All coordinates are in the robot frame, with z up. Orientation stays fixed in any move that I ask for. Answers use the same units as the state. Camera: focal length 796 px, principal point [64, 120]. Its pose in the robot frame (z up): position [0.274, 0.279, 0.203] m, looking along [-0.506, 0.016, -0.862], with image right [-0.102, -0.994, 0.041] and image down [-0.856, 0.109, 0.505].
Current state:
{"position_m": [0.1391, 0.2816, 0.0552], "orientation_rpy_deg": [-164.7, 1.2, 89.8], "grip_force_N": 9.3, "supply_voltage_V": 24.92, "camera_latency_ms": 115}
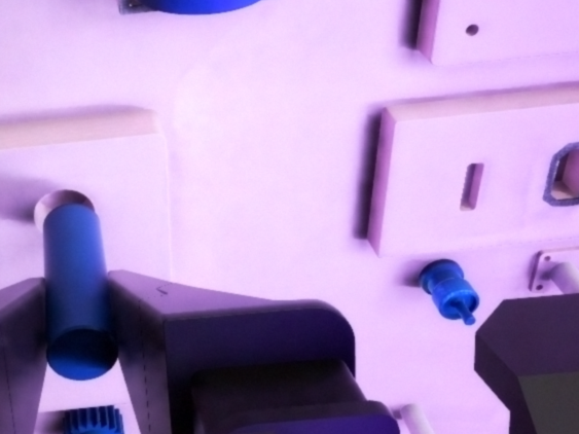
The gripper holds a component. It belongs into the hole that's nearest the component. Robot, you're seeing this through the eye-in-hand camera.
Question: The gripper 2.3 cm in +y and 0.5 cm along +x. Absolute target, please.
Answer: [0.1441, 0.3046, 0.0552]
